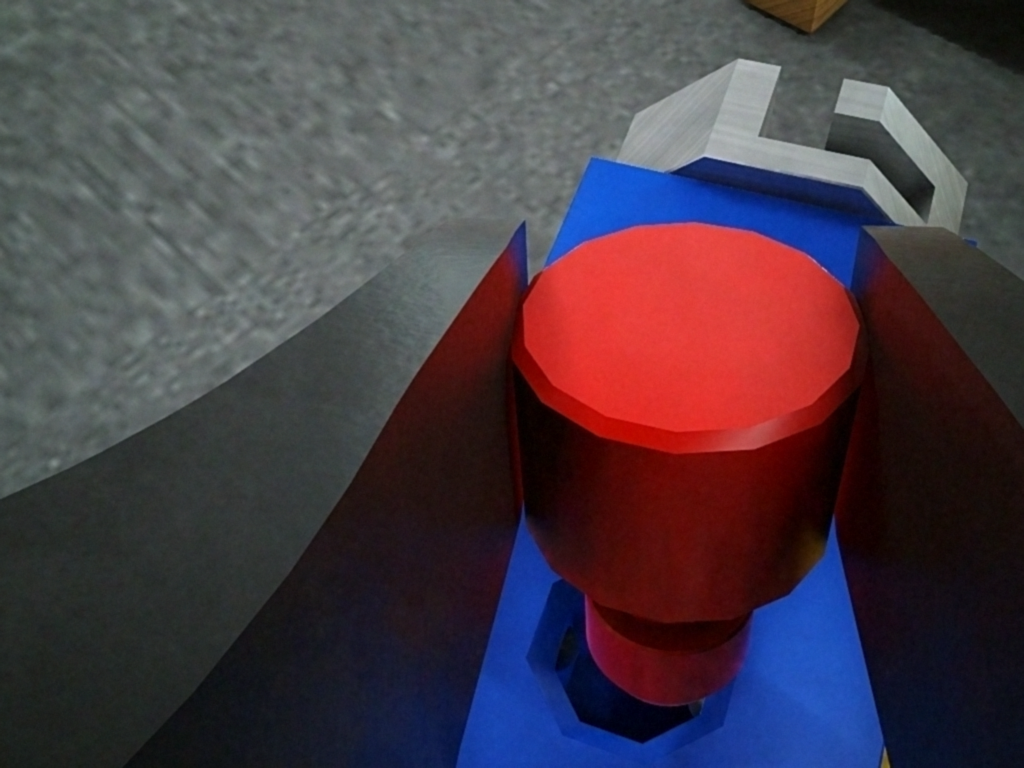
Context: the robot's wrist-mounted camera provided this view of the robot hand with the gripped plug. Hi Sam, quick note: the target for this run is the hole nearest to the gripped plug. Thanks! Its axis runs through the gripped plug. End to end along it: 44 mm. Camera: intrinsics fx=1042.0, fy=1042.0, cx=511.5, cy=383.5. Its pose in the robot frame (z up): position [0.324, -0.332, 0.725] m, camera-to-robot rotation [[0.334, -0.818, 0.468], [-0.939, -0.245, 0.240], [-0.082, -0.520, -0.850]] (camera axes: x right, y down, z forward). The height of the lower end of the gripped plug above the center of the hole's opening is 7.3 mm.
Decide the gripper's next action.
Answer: Swing the gripped plug's top 16° closer to the camera, pivoting on its lower end. Shift the gripped plug 3.1 mm left and 2.0 mm farther from the camera. Then slide it straight in.

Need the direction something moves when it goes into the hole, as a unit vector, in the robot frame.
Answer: [0.00, 0.00, -1.00]

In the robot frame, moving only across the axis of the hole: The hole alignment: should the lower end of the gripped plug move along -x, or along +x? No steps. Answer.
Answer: +x

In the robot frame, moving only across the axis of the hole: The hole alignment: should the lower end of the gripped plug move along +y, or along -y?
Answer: +y

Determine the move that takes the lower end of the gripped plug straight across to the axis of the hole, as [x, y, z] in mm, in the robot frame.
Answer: [1.4, 3.4, 0.0]

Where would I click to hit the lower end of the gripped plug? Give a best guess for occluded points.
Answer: (665, 653)

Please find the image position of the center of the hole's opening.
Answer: (635, 651)

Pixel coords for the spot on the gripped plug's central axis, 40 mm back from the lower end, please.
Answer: (684, 356)

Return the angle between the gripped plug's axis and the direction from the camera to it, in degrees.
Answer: 33°

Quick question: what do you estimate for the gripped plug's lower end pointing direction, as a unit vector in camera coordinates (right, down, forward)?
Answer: [0.06, 0.74, 0.67]

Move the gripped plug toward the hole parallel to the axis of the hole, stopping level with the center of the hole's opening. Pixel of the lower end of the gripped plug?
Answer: (662, 673)
